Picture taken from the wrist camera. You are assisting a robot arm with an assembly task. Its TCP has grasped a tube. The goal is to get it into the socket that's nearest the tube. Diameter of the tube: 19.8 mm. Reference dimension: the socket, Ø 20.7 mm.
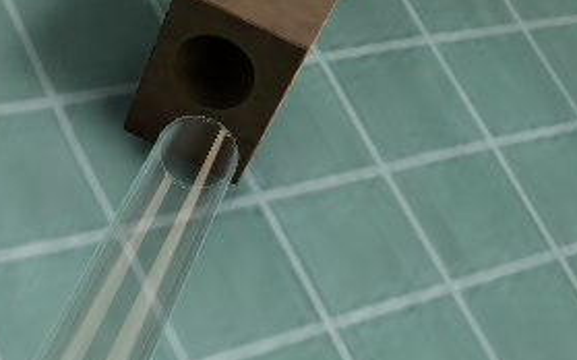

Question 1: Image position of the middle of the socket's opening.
(212, 73)
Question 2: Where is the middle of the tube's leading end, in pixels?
(197, 153)
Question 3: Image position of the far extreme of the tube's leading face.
(178, 184)
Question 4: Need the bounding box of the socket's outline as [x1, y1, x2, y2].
[172, 34, 254, 109]
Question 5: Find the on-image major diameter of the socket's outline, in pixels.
86
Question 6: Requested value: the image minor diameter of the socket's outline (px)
70
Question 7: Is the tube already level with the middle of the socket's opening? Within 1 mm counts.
No
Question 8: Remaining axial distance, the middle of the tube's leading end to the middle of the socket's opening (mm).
14.4 mm
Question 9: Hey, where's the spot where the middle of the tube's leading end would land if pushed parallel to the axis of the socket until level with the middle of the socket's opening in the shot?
(218, 117)
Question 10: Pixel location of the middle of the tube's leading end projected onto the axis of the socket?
(191, 108)
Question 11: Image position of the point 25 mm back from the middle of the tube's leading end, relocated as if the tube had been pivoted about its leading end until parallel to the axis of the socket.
(157, 219)
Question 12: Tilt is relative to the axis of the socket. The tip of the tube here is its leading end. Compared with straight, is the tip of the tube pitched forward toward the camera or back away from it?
The tip is pitched back away from the camera.
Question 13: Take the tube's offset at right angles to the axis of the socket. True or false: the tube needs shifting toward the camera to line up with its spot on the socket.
True
